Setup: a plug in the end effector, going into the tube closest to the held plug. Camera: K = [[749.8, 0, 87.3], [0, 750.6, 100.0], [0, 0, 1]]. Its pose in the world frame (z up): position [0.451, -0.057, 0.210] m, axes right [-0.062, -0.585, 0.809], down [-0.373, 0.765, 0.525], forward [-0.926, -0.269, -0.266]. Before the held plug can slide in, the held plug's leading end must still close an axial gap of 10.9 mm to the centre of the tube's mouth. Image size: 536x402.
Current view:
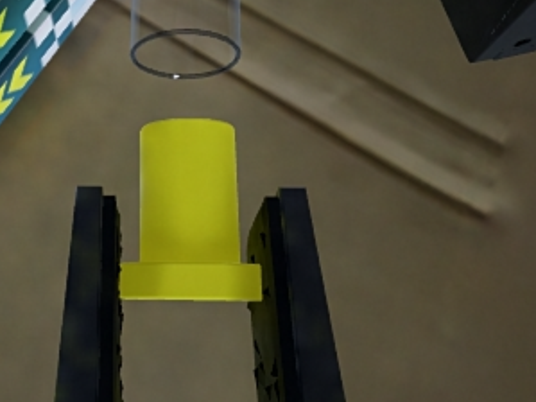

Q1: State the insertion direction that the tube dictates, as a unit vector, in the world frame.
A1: [0.00, -0.84, -0.55]
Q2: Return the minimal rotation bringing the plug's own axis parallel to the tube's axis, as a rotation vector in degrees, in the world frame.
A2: [-2, 4, -6]
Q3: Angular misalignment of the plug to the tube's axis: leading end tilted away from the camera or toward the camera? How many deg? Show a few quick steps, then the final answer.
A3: If it were straight, the plug would be seen about 70° from end-on
It's seen about 77° from end-on
Its back end leans 77 - 70 = 7° away from the camera, so its leading end points toward the camera
Final answer: Toward, 7°
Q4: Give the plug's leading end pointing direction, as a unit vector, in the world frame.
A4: [0.12, -0.82, -0.56]
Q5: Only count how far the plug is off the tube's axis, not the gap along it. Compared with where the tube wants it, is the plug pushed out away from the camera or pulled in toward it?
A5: Pushed out
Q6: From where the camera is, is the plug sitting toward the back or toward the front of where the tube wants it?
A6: back
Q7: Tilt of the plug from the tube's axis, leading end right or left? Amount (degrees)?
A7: Left, 1°
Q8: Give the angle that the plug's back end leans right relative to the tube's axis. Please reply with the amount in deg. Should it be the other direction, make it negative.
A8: 1
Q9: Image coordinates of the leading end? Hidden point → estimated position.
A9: [187, 128]
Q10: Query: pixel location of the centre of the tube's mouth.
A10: [185, 57]
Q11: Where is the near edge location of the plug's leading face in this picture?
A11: [187, 117]
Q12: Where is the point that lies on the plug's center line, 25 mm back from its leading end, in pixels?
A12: [189, 277]
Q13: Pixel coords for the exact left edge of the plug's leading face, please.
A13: [140, 128]
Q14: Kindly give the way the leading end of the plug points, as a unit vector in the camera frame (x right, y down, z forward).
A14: [0.01, -0.97, 0.26]
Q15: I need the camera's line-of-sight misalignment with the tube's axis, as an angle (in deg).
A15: 65°
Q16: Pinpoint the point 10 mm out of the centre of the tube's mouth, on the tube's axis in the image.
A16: [184, 112]
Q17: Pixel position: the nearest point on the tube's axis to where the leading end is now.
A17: [184, 117]
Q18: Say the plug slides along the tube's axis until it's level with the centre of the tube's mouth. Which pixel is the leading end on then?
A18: [187, 70]
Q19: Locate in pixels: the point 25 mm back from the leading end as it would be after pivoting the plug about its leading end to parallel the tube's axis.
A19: [187, 275]
